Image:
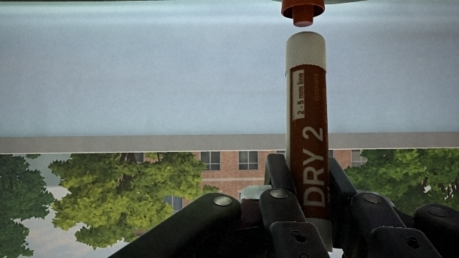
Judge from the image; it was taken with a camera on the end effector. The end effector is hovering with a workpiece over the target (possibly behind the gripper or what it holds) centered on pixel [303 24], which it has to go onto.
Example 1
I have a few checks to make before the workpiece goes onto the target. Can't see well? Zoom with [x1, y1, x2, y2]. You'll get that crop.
[250, 0, 350, 100]
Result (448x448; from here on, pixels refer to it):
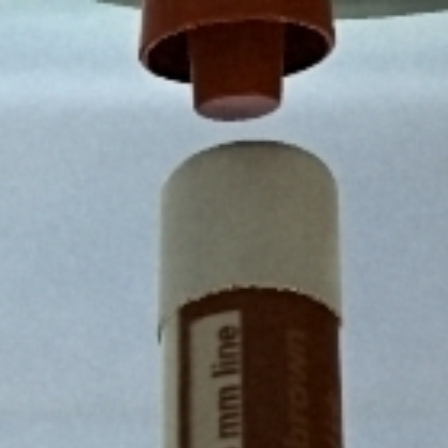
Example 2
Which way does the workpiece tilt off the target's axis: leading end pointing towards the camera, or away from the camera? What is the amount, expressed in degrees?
19° away
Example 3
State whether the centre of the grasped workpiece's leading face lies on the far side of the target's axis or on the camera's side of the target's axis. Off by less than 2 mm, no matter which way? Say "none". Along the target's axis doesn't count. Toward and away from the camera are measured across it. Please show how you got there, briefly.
Leading end at (247, 189), target at (237, 108)
Gap along the axis ≈ 6.2 mm
Pushed straight on, it lands at (245, 129)
Its miss has a component of 21.2 px away from the camera
Scale that way ≈ 3.11 px/mm
Offset = 21.2 / 3.11 = 6.8 mm
Answer: far side
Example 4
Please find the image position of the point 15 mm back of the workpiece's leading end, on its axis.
(250, 318)
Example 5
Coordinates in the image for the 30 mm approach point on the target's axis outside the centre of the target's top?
(246, 414)
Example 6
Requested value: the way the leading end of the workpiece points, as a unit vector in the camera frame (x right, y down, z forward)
[0.05, -0.92, 0.38]
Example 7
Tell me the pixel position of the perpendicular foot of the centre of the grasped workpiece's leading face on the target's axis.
(239, 170)
